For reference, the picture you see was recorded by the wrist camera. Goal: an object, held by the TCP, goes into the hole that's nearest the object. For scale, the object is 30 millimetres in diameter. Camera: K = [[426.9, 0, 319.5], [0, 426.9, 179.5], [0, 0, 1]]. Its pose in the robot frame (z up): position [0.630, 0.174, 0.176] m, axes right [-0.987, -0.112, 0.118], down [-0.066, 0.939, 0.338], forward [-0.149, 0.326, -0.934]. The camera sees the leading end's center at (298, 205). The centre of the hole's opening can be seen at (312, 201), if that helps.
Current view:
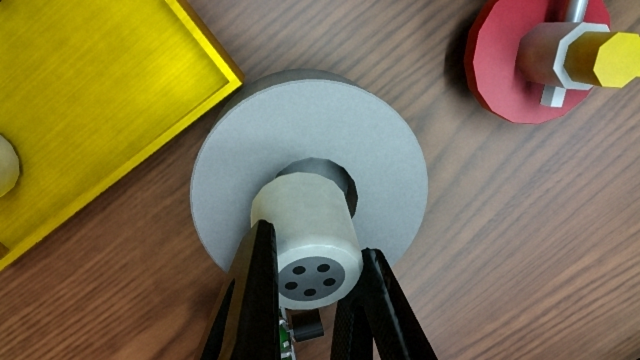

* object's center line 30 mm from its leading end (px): (310, 279)
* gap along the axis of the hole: 11.0 mm
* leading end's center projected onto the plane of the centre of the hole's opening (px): (295, 192)

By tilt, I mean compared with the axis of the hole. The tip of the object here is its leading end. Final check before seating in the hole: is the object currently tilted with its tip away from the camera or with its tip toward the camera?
It is tilted with its tip 19° toward the camera.

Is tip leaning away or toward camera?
toward

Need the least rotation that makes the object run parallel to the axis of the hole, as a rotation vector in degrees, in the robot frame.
[19, 5, 0]

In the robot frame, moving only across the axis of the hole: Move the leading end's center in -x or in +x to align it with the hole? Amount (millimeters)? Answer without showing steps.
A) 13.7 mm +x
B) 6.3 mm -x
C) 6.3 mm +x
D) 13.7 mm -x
B

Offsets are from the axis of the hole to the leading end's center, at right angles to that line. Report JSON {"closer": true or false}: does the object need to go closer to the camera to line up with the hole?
{"closer": false}

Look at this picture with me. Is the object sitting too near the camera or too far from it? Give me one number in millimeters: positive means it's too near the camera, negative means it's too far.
+4.6 mm

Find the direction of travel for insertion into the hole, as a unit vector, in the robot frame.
[0.00, 0.00, -1.00]

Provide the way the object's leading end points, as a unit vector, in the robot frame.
[0.08, -0.32, -0.94]
